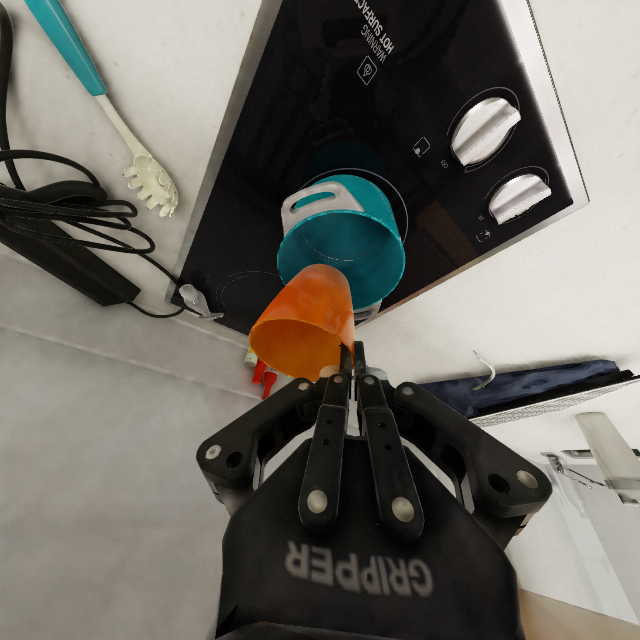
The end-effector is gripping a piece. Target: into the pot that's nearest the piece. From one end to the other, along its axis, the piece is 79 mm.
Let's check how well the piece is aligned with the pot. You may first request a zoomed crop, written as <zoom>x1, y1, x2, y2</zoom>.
<zoom>220, 160, 470, 410</zoom>
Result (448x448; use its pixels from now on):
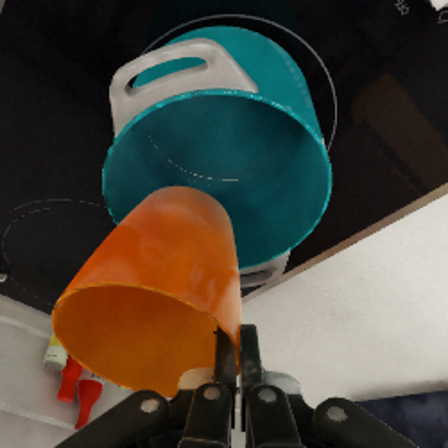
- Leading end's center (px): [184, 226]
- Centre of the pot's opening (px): [213, 200]
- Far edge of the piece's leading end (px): [182, 259]
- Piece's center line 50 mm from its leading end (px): [161, 296]
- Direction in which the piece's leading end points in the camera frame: [0.22, -0.73, 0.65]
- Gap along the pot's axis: 5 mm
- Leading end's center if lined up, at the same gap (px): [213, 207]
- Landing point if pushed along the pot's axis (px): [185, 219]
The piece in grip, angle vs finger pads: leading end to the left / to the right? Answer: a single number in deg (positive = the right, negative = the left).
7.9
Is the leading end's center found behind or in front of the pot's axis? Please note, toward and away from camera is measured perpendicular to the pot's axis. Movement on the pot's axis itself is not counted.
Behind
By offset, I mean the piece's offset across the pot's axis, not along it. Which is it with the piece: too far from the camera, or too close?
Too far from the camera, 14 mm.
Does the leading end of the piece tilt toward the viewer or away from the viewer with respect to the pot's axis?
Away
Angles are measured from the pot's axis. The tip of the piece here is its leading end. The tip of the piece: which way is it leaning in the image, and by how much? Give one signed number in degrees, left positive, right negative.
-8.1°
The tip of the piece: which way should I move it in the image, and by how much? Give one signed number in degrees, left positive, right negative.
8.1°
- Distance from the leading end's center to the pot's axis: 20 mm
